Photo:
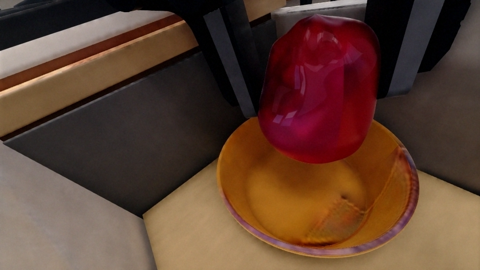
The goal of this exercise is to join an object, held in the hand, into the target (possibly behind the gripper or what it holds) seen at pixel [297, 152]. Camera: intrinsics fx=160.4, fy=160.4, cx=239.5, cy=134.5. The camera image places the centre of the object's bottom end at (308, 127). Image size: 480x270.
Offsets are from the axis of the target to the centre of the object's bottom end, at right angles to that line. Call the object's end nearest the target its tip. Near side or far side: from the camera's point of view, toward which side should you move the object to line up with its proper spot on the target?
Near side
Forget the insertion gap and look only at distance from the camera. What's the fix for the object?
Move it toward the camera.
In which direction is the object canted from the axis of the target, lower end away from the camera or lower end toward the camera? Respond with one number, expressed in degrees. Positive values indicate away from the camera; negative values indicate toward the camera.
-4
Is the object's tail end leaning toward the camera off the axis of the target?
no
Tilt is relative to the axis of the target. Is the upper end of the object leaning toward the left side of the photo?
No
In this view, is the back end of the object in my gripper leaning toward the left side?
No
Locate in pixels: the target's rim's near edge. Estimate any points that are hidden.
(294, 247)
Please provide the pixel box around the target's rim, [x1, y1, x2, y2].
[220, 104, 410, 247]
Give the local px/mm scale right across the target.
2.2
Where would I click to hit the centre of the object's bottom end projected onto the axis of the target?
(296, 137)
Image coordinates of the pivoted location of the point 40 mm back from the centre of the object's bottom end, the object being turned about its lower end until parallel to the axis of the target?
(311, 27)
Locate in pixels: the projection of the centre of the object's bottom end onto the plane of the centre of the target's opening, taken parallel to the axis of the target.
(307, 142)
